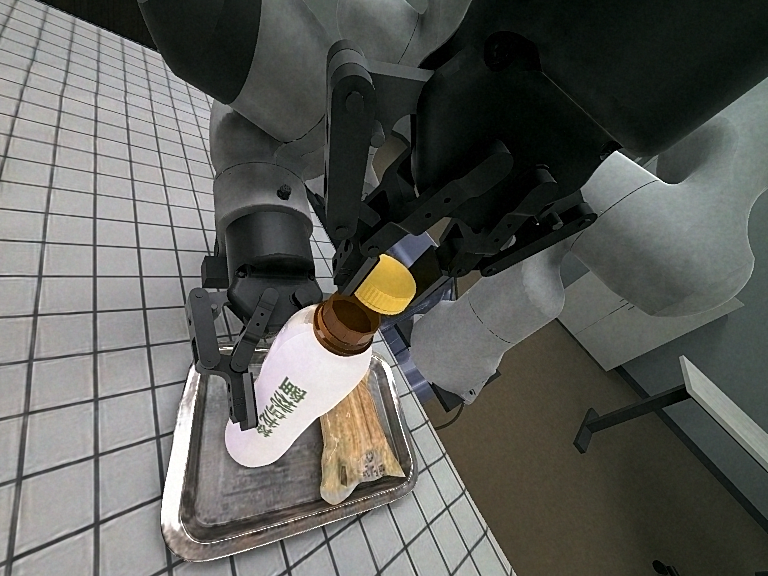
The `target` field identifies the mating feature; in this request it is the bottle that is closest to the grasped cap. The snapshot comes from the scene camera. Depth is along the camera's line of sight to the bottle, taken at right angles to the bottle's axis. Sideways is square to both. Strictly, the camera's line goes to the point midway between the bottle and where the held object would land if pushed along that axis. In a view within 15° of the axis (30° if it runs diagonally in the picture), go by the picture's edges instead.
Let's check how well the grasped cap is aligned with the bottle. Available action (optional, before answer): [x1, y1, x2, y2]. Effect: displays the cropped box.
[310, 230, 440, 360]
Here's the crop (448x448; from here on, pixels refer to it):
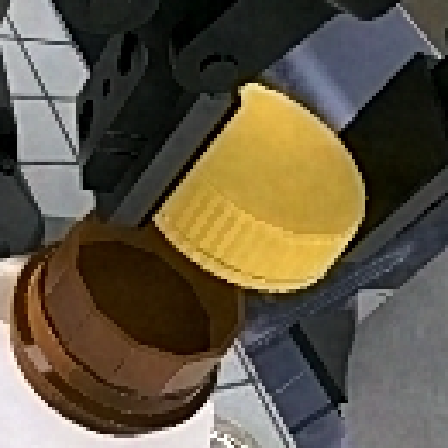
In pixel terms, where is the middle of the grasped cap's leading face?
(236, 204)
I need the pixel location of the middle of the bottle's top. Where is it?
(160, 277)
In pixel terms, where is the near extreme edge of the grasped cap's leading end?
(191, 261)
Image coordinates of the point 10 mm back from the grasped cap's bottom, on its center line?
(263, 165)
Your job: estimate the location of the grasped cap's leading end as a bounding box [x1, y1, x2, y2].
[134, 124, 333, 293]
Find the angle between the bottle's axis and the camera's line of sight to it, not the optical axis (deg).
48°
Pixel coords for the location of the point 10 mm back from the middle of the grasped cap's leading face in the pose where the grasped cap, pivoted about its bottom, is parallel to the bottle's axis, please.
(266, 167)
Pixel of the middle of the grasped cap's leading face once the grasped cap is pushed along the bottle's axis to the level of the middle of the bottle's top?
(209, 237)
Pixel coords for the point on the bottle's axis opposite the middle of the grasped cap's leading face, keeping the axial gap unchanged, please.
(188, 241)
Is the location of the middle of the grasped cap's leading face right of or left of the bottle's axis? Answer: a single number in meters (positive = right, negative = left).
0.0023
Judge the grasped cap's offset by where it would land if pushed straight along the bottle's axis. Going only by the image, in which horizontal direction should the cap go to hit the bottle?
Leftward
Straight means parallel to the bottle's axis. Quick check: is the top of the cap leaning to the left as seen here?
Yes.
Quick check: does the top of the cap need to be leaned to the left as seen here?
No.
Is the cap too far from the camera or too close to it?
Too far from the camera, by 16.8 mm.
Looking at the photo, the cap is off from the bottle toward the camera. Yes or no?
No
